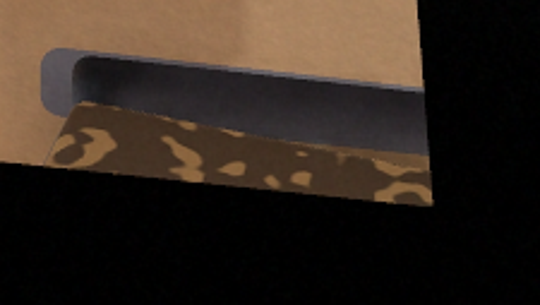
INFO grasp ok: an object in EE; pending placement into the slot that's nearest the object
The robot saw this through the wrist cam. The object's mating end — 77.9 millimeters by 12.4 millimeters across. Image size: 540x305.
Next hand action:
Tilt the object's back end 9.4° right, pivoting on its leading end. Shift the object 2.0 mm towards the camera. Then push it straight in.
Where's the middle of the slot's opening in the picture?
[274, 106]
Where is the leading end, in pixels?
[275, 157]
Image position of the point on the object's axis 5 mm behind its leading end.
[271, 173]
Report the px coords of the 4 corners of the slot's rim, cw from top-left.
[72, 53], [478, 98], [459, 154], [71, 114]
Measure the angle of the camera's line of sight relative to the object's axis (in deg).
37.3°
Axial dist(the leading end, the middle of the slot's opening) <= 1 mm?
no
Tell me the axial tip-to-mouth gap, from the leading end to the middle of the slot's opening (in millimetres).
14.6 mm
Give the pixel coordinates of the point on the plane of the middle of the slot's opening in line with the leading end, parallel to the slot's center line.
[274, 114]
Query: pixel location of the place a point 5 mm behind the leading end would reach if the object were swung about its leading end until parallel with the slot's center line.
[276, 174]
